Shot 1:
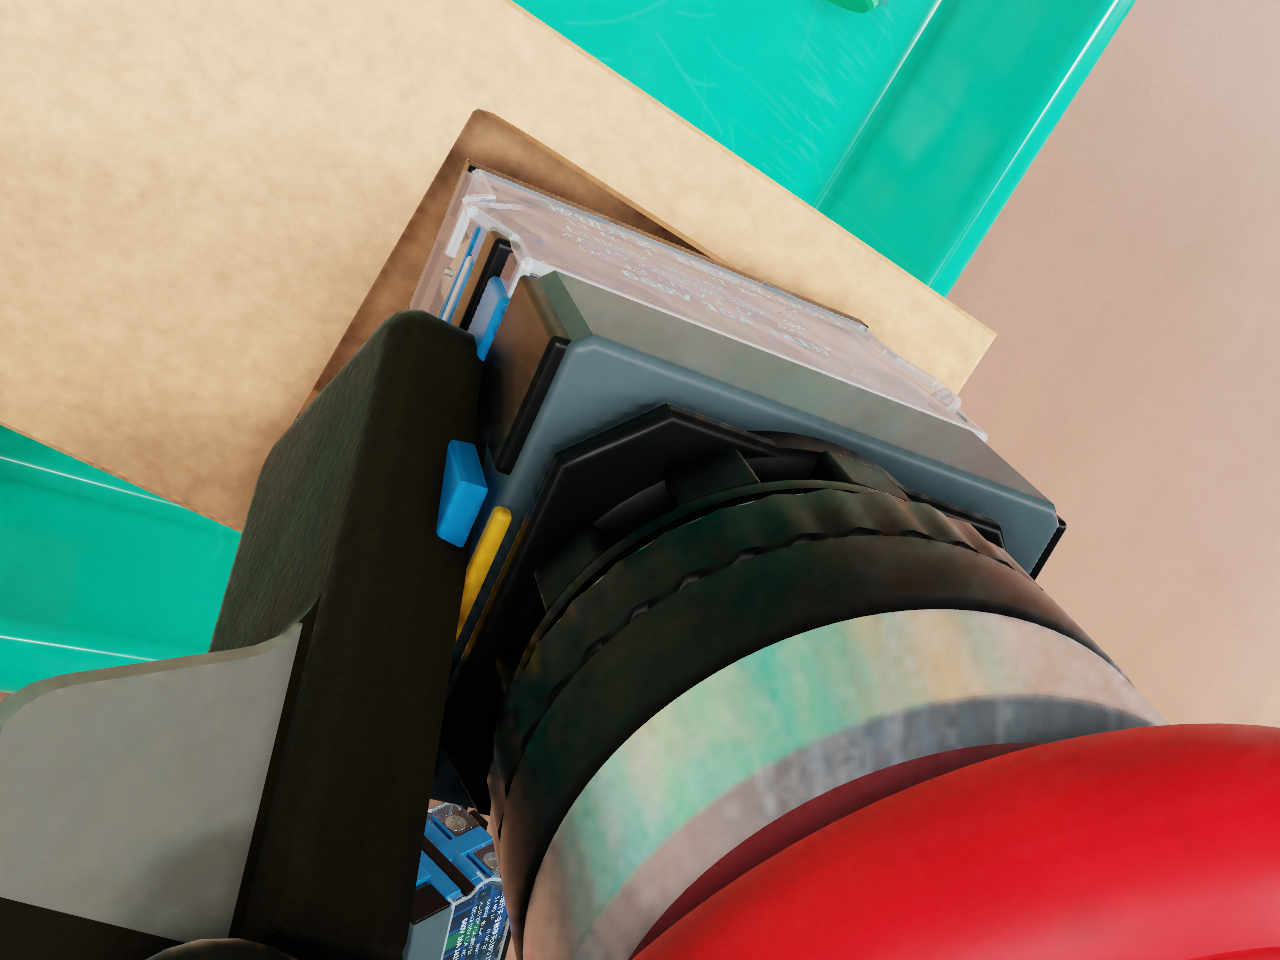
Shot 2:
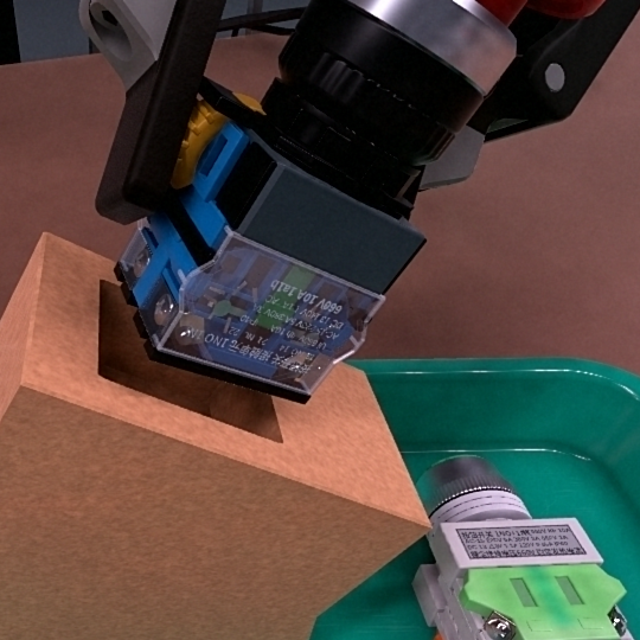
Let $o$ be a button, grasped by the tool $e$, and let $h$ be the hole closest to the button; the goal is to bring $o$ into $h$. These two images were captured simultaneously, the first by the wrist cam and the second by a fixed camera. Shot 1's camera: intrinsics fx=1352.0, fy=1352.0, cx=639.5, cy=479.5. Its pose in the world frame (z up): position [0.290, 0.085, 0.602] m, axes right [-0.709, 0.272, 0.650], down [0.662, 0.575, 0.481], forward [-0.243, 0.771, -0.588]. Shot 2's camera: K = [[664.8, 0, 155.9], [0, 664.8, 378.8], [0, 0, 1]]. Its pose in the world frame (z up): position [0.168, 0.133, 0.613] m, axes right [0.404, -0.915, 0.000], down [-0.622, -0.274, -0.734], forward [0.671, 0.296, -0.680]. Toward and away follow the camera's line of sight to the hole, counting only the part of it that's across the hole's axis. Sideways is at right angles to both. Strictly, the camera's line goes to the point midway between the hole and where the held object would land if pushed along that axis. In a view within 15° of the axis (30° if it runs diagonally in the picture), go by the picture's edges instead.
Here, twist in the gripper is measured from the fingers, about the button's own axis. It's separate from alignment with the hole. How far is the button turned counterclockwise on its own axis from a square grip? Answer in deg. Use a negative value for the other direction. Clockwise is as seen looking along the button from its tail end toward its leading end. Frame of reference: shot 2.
8
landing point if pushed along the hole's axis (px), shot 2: (190, 359)
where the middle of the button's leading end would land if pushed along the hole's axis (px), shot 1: (580, 385)
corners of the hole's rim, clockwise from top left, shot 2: (99, 277), (257, 345), (284, 445), (97, 376)
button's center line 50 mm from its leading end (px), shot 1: (807, 801)
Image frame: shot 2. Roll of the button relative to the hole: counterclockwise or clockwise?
counterclockwise
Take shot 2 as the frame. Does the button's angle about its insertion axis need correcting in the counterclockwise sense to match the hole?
No.
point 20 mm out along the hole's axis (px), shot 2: (246, 281)
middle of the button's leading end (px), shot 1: (599, 405)
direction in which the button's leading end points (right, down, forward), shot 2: [-0.47, 0.74, 0.47]
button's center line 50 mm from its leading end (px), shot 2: (371, 87)
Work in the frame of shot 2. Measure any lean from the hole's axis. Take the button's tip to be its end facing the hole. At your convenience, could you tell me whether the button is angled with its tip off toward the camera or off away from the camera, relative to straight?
Toward
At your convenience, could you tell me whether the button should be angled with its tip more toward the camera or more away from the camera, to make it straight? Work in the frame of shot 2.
Away
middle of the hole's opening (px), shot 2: (188, 358)
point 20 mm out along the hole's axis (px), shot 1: (653, 463)
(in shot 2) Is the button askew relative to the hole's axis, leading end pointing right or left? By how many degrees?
right, 3°
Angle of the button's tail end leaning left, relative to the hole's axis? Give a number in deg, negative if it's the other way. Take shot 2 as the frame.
3
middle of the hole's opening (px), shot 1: (583, 387)
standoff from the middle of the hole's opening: 0.0062 m
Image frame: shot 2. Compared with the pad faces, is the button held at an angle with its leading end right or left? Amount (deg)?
left, 3°
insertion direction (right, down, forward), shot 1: [-0.28, -0.33, 0.90]
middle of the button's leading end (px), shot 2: (206, 336)
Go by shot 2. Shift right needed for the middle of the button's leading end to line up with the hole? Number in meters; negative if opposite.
-0.0003
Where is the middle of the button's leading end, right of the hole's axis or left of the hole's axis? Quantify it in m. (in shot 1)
left, 0.0002 m
